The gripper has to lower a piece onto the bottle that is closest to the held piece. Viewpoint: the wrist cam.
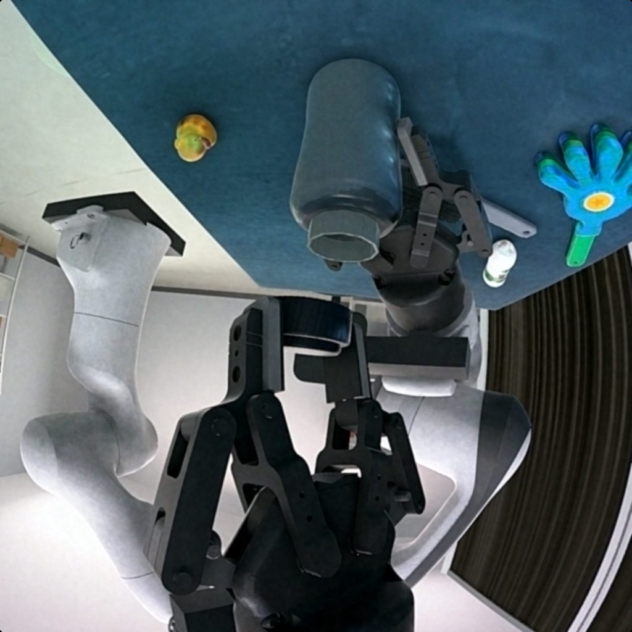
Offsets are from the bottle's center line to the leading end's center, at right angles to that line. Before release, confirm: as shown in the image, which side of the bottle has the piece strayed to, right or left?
Left
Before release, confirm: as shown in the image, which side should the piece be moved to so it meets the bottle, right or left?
Right
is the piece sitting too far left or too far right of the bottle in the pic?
too far left
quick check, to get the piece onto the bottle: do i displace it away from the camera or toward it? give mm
away from the camera, 3.1 mm
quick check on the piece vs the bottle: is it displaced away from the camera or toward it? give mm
toward the camera, 3.1 mm
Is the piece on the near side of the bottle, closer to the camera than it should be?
Yes
